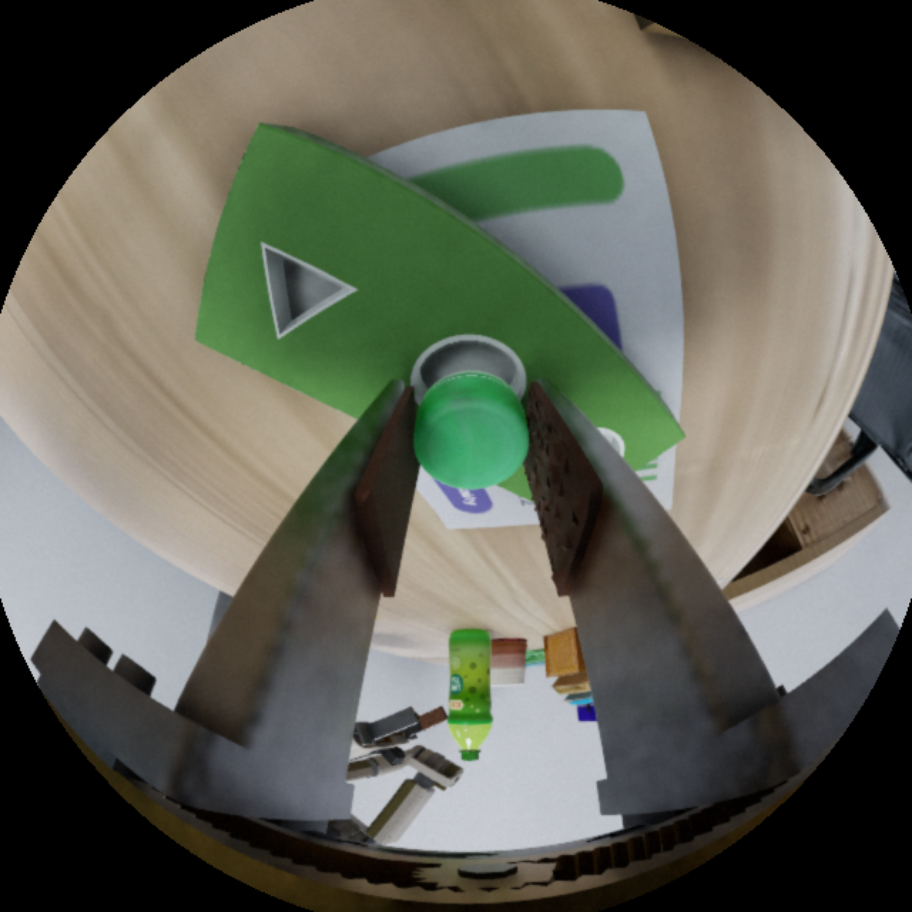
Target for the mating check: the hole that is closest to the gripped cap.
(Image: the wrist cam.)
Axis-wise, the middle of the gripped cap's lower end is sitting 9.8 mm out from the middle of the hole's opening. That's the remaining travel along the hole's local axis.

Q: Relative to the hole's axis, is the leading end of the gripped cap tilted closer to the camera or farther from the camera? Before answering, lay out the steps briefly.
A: If it were straight, the gripped cap would be seen about 42° from end-on
It's seen about 31° from end-on
Its rear end leans 42 - 31 = 11° closer to the camera, so its leading end points farther from the camera
So: Farther

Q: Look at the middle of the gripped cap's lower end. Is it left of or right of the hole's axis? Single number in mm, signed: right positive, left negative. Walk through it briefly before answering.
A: Leading end at (470, 417), hole at (468, 385)
Gap along the axis ≈ 9.8 mm
Pushed straight in, it lands at (469, 396)
Its miss has a component of 1.0 px right
Scale that way ≈ 3.32 px/mm
Offset = 1.0 / 3.32 = 0.3 mm
So: 0.3

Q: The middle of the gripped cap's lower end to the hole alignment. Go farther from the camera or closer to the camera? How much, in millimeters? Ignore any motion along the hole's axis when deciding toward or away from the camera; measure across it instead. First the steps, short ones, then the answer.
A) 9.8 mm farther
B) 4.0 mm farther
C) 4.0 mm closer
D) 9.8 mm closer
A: Leading end at (470, 417), hole at (468, 385)
Gap along the axis ≈ 9.8 mm
Pushed straight in, it lands at (469, 396)
Its miss has a component of 10.4 px farther from the camera
Scale that way ≈ 2.62 px/mm
Offset = 10.4 / 2.62 = 4.0 mm
So: C

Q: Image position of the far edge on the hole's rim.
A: (469, 423)

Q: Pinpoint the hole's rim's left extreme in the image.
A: (417, 388)

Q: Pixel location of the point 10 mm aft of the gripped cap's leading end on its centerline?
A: (471, 437)

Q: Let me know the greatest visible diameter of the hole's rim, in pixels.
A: 103

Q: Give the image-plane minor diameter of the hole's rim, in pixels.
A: 83

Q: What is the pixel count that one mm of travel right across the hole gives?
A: 3.4

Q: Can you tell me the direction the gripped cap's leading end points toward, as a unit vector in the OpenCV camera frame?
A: [0.02, -0.62, 0.79]

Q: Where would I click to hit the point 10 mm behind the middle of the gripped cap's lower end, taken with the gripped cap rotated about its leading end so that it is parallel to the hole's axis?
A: (471, 442)
